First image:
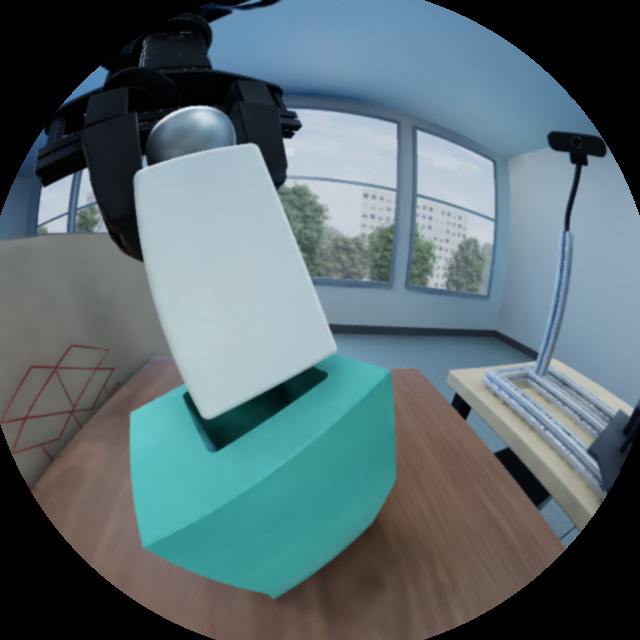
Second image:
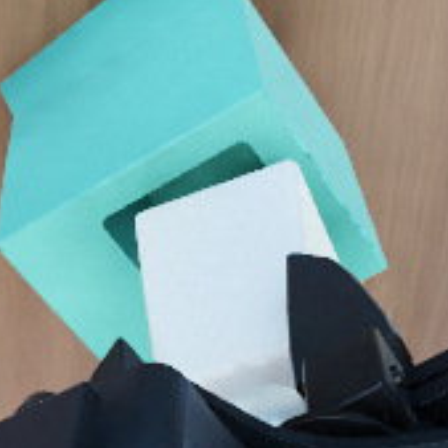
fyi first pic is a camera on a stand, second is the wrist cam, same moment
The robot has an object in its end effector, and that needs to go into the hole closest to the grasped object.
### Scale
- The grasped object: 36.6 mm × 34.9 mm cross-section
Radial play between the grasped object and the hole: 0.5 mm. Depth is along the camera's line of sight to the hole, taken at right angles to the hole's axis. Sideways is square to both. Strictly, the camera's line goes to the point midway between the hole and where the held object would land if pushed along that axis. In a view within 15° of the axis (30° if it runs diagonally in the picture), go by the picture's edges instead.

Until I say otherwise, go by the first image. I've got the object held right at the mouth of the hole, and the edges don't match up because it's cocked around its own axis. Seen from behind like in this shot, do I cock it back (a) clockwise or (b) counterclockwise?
b
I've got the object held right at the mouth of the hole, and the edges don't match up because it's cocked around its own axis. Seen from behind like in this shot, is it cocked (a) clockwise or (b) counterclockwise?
a
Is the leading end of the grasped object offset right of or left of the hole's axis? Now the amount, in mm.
5.6 mm right
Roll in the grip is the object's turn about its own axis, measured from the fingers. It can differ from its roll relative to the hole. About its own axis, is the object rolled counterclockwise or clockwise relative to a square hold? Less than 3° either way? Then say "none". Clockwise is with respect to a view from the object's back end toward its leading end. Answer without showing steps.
clockwise
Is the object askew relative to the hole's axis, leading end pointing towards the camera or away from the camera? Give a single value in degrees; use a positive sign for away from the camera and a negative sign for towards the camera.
-1
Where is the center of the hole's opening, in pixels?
(245, 387)
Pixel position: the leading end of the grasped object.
(255, 363)
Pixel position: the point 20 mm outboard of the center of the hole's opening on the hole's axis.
(220, 326)
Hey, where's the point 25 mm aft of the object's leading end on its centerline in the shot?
(223, 281)
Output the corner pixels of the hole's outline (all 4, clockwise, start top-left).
(181, 394), (267, 347), (331, 374), (210, 455)
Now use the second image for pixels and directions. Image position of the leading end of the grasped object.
(242, 247)
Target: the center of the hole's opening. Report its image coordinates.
(214, 237)
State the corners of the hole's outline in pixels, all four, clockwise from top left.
(98, 221), (245, 137), (327, 250), (187, 326)
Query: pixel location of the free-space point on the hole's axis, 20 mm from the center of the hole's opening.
(222, 291)
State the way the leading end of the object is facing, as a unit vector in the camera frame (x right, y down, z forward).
[-0.10, -0.41, 0.91]
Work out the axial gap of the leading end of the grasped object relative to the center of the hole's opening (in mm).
6.2
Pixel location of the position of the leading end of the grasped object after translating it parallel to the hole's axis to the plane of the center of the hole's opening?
(239, 230)
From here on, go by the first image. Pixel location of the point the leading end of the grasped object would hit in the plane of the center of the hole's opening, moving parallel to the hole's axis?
(262, 381)
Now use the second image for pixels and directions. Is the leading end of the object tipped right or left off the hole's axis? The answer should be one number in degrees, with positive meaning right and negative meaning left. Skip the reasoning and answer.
2
